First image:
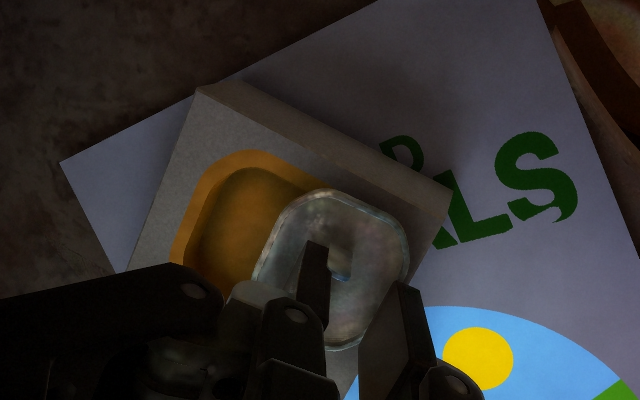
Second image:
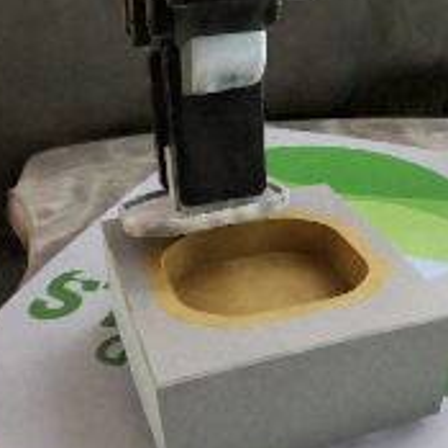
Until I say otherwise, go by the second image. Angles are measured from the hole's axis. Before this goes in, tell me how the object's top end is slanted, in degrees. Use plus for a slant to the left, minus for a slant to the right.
+5°

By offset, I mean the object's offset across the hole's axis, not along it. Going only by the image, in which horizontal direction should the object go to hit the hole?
Rightward

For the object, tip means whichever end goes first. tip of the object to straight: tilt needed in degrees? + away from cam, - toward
+10°

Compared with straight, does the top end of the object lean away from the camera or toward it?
away

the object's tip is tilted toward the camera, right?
yes

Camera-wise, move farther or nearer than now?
Nearer

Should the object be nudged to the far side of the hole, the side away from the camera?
No
